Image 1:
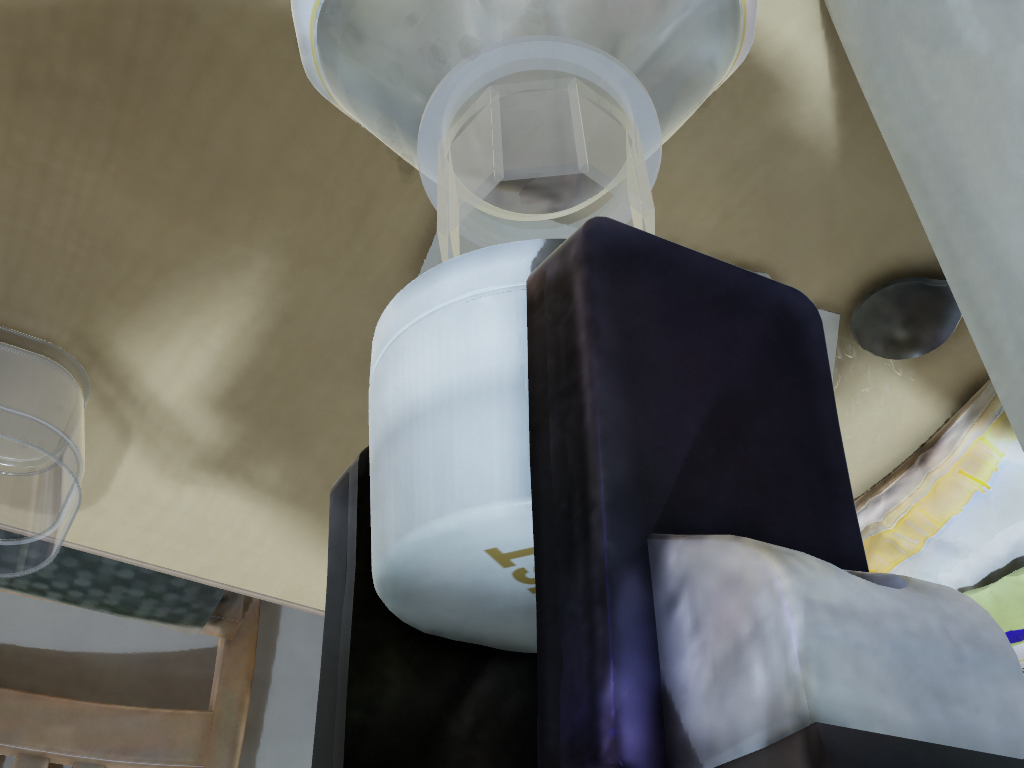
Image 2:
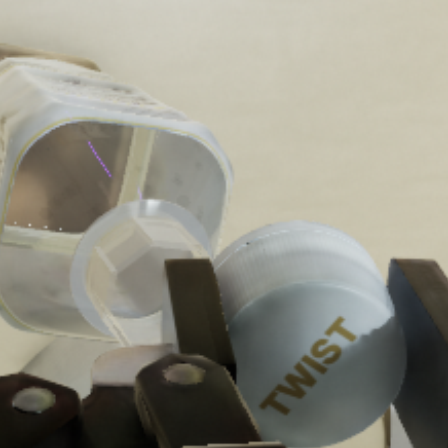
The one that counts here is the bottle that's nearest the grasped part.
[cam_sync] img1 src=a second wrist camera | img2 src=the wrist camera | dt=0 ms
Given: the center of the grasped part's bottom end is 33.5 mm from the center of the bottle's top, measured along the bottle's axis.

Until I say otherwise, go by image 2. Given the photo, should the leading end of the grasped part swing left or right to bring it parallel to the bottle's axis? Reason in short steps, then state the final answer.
Leading end at (287, 306)
20 mm back along its center line: (309, 363)
If it were straight, that would be at (335, 350)
The difference has a component of 24.3 px left
At about 6.27 px/mm, that's 24.3 / 6.27 = 3.9 mm
Its back end leans asin(3.9 / 20) = 11° that way, so its leading end points right
Answer: left

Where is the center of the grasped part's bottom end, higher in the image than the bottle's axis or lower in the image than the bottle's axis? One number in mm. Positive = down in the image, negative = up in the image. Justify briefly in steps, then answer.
Leading end at (287, 306), bottle at (166, 301)
Gap along the axis ≈ 33.5 mm
Pushed straight on, it lands at (225, 250)
Its miss has a component of 47.8 px up in the image
Scale that way ≈ 4.77 px/mm
Offset = 47.8 / 4.77 = 10.0 mm
Answer: -10.0

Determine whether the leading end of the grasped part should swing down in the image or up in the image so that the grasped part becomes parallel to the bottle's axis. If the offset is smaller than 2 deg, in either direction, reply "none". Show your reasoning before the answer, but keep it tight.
Leading end at (287, 306)
20 mm back along its center line: (309, 363)
If it were straight, that would be at (335, 350)
The difference has a component of 12.8 px down in the image
At about 6.19 px/mm, that's 12.8 / 6.19 = 2.1 mm
Its back end leans asin(2.1 / 20) = 6° that way, so its leading end points up in the image
Answer: down
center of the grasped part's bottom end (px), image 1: (548, 357)
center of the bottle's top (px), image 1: (549, 255)
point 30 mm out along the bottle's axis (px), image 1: (568, 446)
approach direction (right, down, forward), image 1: [-0.04, -0.70, 0.71]
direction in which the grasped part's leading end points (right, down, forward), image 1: [-0.03, -0.84, 0.54]
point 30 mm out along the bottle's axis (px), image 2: (210, 358)
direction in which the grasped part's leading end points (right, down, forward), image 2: [0.02, -0.36, 0.93]
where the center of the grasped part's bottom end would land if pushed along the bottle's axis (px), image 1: (529, 142)
